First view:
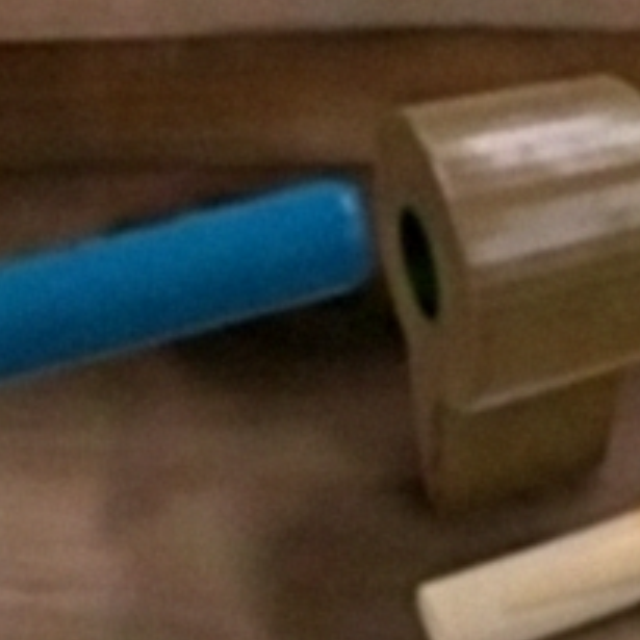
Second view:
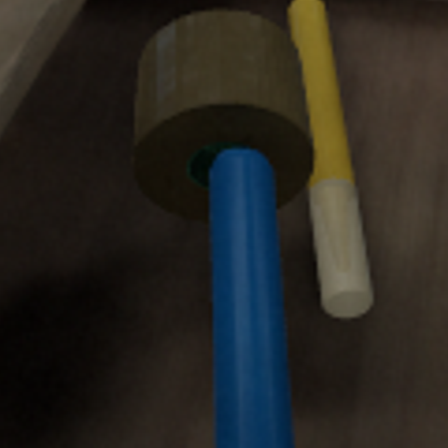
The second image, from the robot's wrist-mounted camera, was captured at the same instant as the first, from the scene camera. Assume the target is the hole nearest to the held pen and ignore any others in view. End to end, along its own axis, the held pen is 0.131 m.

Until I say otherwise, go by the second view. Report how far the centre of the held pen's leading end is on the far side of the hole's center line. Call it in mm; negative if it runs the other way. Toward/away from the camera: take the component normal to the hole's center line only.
-12.2

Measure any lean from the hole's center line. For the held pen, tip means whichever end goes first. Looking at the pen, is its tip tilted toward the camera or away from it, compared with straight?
toward

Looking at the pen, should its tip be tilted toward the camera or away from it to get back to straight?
away

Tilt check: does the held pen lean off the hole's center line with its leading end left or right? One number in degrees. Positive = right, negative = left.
1

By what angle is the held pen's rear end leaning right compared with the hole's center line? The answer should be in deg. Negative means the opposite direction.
-1

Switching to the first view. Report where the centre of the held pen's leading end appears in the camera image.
(364, 226)

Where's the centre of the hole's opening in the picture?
(418, 263)

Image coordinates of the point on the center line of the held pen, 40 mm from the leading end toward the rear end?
(84, 299)

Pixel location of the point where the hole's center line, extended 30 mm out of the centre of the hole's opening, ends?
(223, 305)

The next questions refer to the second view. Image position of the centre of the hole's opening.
(224, 167)

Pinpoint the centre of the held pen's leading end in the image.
(240, 161)

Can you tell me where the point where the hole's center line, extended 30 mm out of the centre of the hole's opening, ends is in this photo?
(229, 268)

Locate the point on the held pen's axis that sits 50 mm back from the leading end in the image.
(249, 368)

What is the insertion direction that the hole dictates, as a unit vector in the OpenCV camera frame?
[-0.08, -0.63, 0.77]

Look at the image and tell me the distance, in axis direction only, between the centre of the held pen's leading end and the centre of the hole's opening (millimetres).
9.2 mm

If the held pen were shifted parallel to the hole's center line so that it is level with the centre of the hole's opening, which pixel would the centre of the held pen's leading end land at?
(238, 133)

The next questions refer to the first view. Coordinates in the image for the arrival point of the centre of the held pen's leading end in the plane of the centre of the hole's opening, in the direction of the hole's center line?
(426, 213)

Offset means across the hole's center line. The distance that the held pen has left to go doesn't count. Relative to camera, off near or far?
Near
